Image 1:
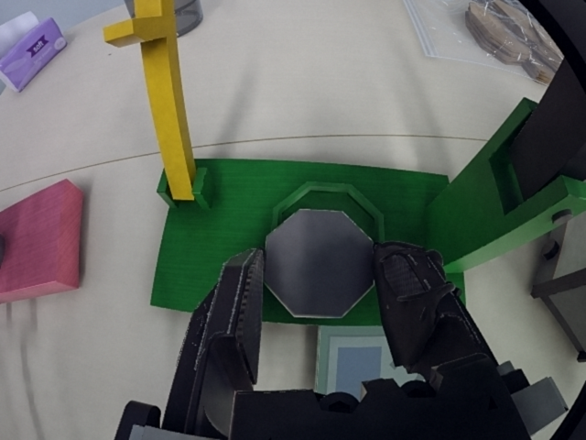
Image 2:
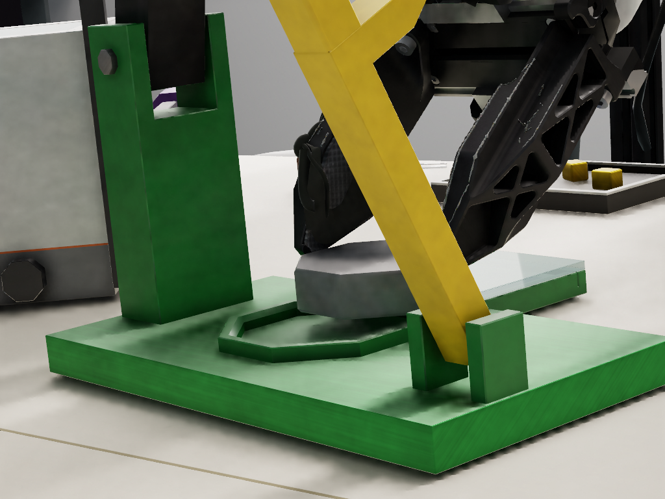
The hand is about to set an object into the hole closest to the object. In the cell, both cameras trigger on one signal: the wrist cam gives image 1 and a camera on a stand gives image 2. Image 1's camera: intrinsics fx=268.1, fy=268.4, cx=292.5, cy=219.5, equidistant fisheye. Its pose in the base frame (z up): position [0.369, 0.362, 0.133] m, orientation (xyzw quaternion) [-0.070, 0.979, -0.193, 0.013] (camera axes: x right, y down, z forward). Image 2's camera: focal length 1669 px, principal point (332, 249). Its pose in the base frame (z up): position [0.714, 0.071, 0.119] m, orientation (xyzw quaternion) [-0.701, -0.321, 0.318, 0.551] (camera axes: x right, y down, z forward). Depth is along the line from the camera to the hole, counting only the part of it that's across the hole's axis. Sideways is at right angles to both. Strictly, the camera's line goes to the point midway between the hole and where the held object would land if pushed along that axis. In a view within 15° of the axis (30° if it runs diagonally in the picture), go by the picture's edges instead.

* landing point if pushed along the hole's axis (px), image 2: (382, 307)
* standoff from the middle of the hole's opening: 2.5 mm
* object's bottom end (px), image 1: (317, 266)
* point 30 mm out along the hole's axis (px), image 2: (313, 208)
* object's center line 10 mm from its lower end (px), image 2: (378, 262)
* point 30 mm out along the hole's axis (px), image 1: (339, 205)
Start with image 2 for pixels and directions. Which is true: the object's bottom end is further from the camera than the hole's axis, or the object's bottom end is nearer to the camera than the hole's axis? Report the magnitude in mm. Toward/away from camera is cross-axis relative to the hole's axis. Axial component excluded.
7.2 mm further
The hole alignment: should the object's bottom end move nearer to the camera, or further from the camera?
nearer
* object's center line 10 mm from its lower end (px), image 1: (319, 261)
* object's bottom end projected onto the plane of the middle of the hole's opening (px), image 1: (317, 268)
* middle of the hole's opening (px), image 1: (328, 233)
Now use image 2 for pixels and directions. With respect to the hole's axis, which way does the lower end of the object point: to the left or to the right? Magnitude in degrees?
0 degrees
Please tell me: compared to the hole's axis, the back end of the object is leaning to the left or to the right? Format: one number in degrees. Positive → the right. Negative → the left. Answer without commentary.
0
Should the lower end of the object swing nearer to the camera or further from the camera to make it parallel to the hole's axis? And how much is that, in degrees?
0 degrees
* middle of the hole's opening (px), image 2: (323, 319)
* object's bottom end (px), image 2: (381, 298)
